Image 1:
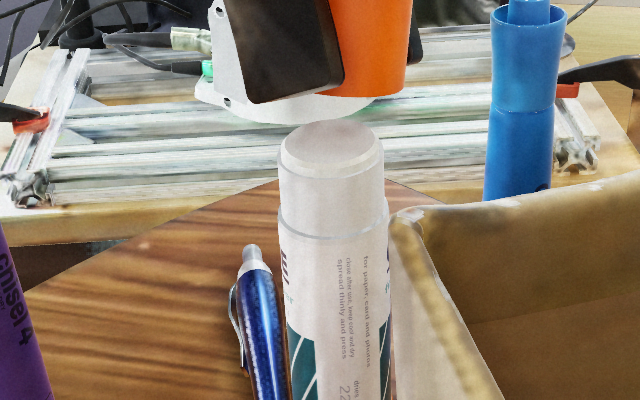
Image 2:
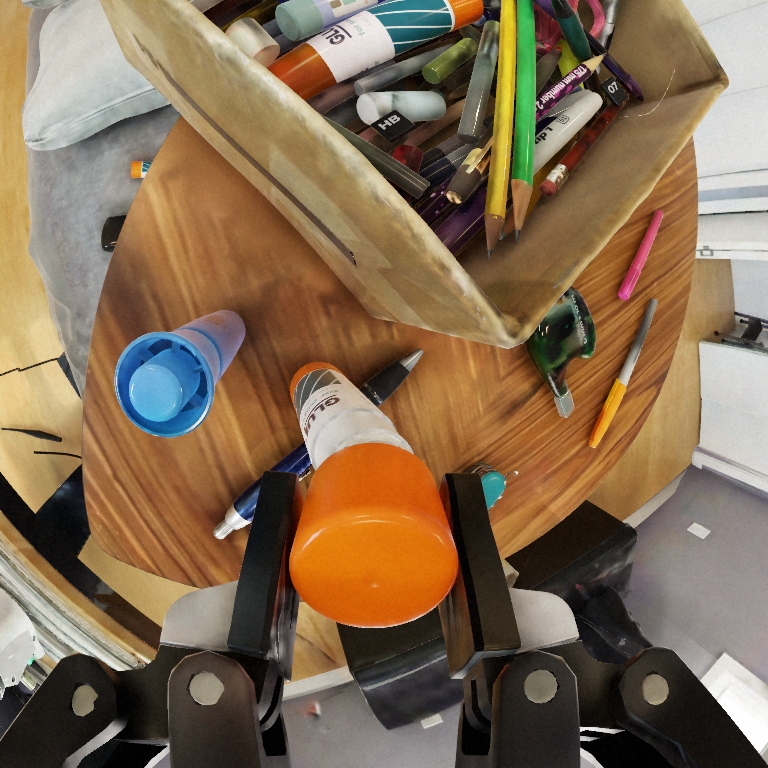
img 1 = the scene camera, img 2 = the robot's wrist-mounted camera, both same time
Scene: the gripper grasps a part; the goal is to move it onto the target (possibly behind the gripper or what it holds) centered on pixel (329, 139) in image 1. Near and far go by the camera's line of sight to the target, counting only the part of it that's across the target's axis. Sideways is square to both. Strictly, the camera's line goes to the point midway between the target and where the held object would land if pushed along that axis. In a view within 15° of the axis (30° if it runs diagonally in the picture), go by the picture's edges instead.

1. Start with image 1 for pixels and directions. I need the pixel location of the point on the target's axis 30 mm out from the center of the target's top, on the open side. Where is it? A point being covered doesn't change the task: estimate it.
(322, 15)
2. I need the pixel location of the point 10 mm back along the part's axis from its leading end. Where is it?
(345, 39)
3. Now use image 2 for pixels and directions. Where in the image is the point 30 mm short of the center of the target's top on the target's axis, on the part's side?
(421, 549)
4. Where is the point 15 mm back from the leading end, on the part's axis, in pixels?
(375, 542)
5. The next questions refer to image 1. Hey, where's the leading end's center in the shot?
(342, 83)
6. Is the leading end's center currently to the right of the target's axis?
Yes
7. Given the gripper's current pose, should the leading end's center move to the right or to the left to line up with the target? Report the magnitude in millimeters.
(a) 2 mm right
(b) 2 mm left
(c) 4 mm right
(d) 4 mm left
d
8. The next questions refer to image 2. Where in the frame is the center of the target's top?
(373, 479)
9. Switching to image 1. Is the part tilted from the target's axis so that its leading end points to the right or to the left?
Left
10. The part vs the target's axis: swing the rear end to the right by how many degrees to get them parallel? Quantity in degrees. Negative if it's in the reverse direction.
-7
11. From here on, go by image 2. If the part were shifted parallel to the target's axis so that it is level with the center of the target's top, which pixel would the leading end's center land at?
(358, 474)
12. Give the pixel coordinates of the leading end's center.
(373, 500)
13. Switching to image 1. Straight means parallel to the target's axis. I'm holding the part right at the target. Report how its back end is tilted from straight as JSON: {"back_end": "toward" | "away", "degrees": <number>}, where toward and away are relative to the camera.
{"back_end": "away", "degrees": 13}
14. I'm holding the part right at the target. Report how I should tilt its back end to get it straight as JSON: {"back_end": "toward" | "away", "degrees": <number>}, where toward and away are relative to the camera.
{"back_end": "toward", "degrees": 13}
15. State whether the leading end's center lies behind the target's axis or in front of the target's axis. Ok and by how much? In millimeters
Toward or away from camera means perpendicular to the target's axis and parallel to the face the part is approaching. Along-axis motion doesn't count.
Behind, 2 mm
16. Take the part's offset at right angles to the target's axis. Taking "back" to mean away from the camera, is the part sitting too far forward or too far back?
too far back
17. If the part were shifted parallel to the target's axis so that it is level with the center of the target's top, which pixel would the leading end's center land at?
(345, 133)
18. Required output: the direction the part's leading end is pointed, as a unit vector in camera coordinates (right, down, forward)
[-0.06, 0.94, 0.33]
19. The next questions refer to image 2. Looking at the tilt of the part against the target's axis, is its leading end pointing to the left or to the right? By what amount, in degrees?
Right, 13°
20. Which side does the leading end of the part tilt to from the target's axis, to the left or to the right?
Right
